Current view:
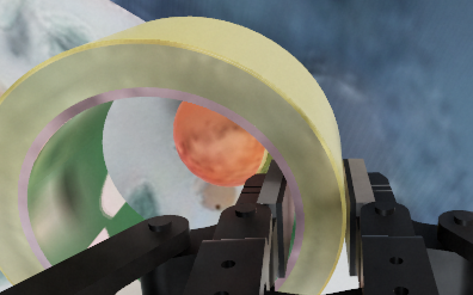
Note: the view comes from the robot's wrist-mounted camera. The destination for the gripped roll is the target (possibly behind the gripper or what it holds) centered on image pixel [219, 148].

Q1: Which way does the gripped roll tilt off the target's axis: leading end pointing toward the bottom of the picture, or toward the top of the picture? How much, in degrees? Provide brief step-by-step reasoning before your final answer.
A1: Leading end at (204, 156)
30 mm back along its center line: (182, 193)
If it were straight, that would be at (181, 187)
The difference has a component of 6.2 px toward the bottom of the picture
At about 2.91 px/mm, that's 6.2 / 2.91 = 2.1 mm
Its rear end leans asin(2.1 / 30) = 4° that way, so its leading end points toward the top of the picture
Answer: 4° up
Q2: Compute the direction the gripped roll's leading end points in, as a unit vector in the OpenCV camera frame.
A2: [-0.06, -0.37, 0.93]
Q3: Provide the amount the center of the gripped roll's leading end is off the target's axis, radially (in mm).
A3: 3.5
